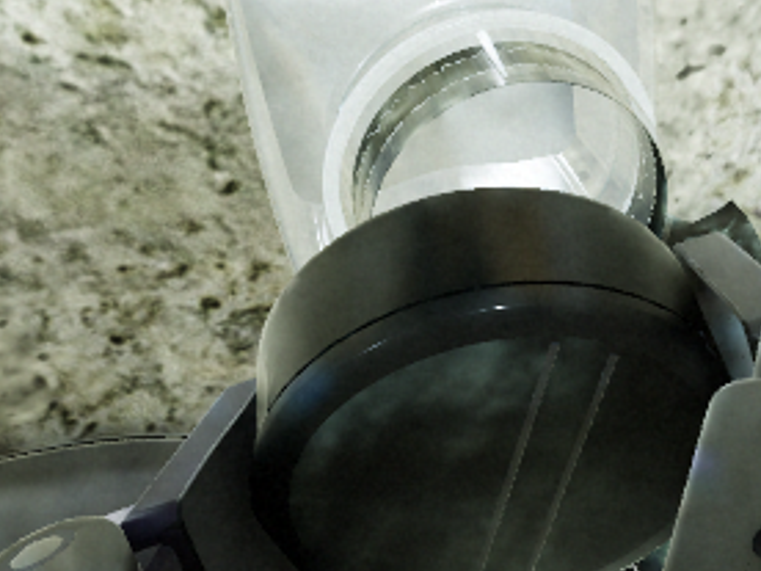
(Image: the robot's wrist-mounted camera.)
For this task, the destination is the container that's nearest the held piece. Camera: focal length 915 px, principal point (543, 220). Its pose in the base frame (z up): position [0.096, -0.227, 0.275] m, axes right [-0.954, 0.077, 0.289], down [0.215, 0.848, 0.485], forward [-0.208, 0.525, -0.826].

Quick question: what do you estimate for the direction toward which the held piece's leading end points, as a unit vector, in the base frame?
[-0.12, -0.14, -0.98]

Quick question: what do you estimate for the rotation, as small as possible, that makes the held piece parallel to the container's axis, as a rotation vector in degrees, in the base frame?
[8, -7, 0]

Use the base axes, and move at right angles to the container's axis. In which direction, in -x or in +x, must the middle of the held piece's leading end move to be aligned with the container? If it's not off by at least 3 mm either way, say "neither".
-x

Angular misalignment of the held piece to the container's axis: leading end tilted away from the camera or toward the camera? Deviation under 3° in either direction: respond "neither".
toward

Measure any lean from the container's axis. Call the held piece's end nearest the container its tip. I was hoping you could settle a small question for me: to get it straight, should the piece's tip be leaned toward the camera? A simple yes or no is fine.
No

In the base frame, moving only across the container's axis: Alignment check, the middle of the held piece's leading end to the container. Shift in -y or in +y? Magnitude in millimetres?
-y, 3 mm

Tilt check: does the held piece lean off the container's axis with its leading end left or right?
right
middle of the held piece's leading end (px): (483, 357)
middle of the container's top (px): (525, 227)
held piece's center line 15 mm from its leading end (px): (501, 453)
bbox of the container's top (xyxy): [357, 70, 675, 359]
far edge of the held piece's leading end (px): (548, 471)
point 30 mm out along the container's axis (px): (592, 348)
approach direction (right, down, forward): [-0.29, -0.48, 0.83]
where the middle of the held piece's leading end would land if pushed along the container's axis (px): (447, 262)
